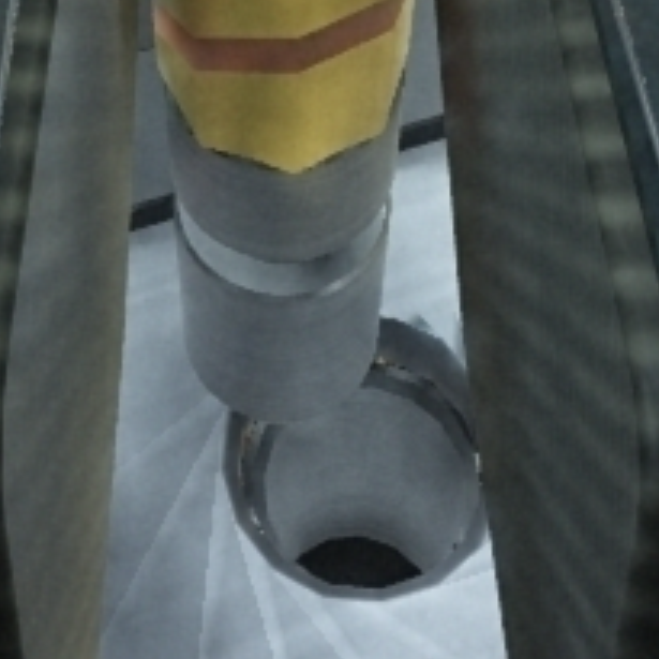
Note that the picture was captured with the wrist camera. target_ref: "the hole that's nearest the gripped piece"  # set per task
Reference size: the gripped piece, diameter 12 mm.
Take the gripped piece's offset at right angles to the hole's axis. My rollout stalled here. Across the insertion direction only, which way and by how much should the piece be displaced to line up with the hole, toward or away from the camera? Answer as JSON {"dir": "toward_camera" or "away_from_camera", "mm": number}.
{"dir": "toward_camera", "mm": 6}
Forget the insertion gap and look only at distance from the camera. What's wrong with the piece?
Too far from the camera.
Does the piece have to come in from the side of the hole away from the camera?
Yes
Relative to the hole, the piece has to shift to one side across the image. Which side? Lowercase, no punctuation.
right
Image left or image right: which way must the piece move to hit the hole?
Image right
